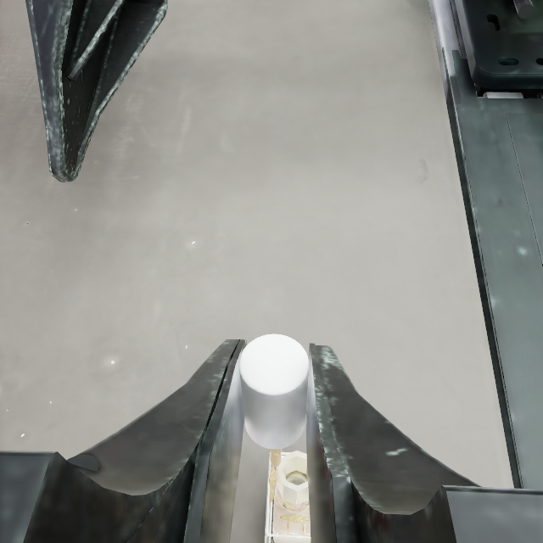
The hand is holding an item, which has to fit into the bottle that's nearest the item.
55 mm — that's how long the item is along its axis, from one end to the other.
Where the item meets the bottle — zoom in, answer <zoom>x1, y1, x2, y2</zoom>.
<zoom>230, 380, 340, 490</zoom>
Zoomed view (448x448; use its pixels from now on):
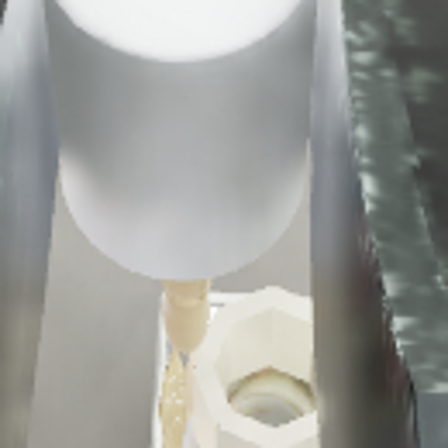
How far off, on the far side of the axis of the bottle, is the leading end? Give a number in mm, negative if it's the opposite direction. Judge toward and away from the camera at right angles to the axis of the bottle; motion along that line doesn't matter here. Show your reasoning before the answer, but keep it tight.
Leading end at [187, 335], bottle at [273, 367]
Gap along the axis ≈ 1.3 mm
Pushed straight in, it lands at [187, 340]
Its miss has a component of 23.7 px farther from the camera
Scale that way ≈ 14.52 px/mm
Offset = 23.7 / 14.52 = 1.6 mm
So: 1.6
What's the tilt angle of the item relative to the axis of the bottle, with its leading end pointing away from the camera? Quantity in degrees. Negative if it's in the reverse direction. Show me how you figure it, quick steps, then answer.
If it were straight, the item would be seen about 16° from end-on
It's seen about 22° from end-on
Its tail end leans 22 - 16 = 6° farther from the camera, so its leading end points closer to the camera
So: -6
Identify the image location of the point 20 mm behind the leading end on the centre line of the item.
[184, 213]
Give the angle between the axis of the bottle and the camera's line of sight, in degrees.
15
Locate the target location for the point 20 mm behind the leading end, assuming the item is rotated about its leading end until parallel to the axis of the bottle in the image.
[184, 243]
